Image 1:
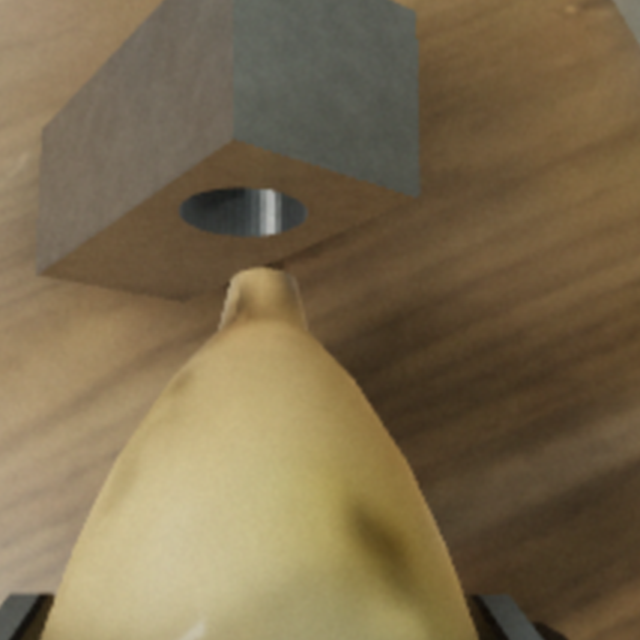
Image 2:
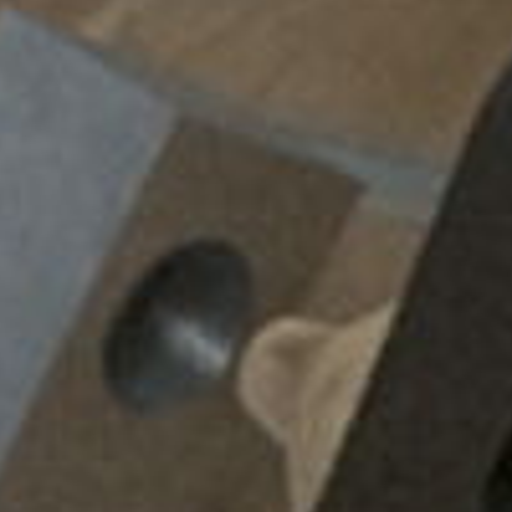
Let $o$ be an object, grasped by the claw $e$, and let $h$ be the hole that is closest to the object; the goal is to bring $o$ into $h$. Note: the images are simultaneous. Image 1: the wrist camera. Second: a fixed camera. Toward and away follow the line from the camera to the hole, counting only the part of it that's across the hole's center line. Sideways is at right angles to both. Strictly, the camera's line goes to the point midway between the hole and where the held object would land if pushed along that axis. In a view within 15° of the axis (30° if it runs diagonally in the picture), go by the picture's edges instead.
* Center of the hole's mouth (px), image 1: x=243, y=213
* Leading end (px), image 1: x=264, y=279
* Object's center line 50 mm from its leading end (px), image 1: x=261, y=559
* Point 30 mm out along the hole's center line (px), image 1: x=241, y=376
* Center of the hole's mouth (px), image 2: x=180, y=327
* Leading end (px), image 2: x=272, y=364
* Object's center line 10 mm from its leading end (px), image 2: x=332, y=396
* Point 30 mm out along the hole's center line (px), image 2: x=356, y=460
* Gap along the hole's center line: 12.2 mm
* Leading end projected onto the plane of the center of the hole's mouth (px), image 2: x=205, y=314
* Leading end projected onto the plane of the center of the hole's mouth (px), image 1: x=264, y=213
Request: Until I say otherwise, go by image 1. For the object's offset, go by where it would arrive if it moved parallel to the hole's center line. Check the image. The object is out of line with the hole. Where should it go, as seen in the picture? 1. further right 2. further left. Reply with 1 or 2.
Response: 2
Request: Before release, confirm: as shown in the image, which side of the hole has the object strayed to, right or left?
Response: Right
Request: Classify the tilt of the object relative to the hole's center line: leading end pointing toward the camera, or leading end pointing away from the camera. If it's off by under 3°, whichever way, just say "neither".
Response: Away
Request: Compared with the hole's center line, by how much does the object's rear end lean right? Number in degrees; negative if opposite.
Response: 0
